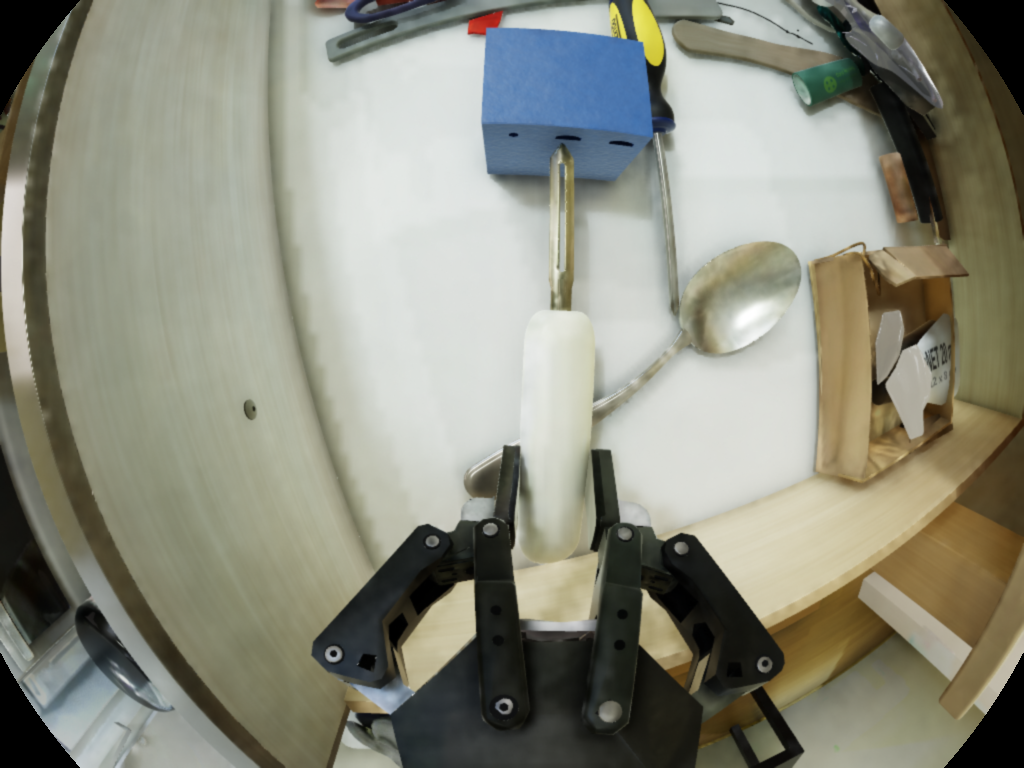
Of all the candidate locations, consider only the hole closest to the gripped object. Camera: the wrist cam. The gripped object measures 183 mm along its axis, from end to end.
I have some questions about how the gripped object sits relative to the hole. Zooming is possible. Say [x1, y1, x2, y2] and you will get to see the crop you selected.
[510, 120, 610, 220]
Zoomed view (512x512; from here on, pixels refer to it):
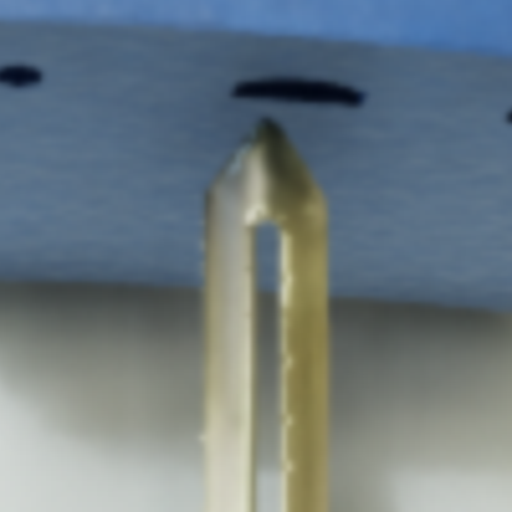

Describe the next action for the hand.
Shift the gripped object 2.7 mm right and 1.9 mm towards the camera. Then push it straight in.
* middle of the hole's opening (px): (300, 90)
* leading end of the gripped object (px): (267, 120)
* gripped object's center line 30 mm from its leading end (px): (265, 466)
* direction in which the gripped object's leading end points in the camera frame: [0.03, -0.98, -0.19]
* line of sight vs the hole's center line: 64 degrees
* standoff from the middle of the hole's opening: 1.9 mm
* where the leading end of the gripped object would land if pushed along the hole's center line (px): (267, 99)
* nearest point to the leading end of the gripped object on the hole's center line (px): (301, 111)
